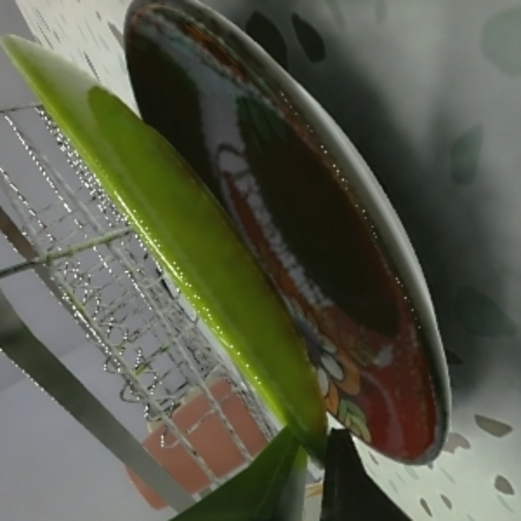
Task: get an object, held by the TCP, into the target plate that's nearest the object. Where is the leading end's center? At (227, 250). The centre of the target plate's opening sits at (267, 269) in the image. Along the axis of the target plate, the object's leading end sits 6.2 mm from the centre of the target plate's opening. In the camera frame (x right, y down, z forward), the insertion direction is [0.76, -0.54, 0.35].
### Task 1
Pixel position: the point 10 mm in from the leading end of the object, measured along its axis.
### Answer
(201, 267)
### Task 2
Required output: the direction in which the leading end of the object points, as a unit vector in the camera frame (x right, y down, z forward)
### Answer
[0.77, -0.58, 0.26]
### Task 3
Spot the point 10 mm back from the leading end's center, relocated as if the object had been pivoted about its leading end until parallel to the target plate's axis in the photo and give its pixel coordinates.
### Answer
(201, 265)
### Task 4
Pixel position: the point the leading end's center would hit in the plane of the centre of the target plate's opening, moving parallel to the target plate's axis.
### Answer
(242, 241)
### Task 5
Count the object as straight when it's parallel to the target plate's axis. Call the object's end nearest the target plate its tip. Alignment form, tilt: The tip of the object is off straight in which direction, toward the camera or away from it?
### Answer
The tip is off straight by 5° toward the camera.
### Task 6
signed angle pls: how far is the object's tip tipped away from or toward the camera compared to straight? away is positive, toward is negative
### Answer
-5°
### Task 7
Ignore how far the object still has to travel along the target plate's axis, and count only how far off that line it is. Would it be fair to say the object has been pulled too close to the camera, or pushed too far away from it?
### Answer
pushed
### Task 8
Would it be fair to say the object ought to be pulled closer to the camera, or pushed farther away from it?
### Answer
pulled
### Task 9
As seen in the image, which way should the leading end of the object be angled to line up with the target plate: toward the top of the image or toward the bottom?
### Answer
bottom
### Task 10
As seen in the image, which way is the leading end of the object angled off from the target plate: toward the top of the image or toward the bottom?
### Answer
top
